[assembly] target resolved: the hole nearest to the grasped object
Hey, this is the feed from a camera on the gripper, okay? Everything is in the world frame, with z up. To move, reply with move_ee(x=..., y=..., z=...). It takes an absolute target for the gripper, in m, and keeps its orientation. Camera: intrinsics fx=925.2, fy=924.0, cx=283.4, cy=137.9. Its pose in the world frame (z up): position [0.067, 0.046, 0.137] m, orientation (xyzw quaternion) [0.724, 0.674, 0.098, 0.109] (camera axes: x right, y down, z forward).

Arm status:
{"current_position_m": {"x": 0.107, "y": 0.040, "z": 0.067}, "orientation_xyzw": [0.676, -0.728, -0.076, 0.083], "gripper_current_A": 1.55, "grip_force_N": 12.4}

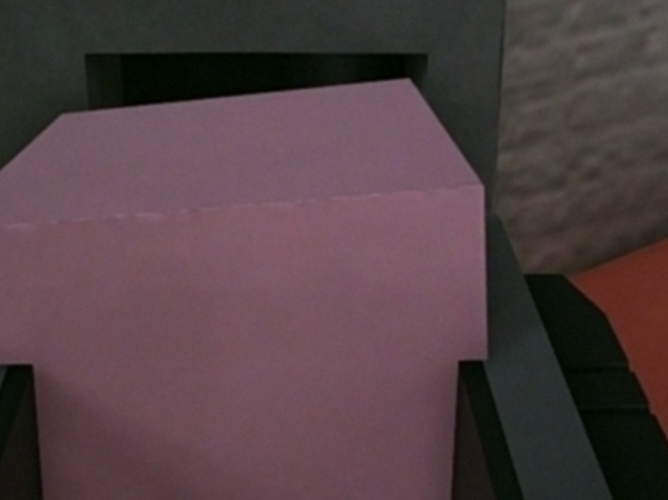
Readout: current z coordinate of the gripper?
0.067
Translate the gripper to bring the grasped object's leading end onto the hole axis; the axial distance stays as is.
move_ee(x=0.105, y=0.040, z=0.067)
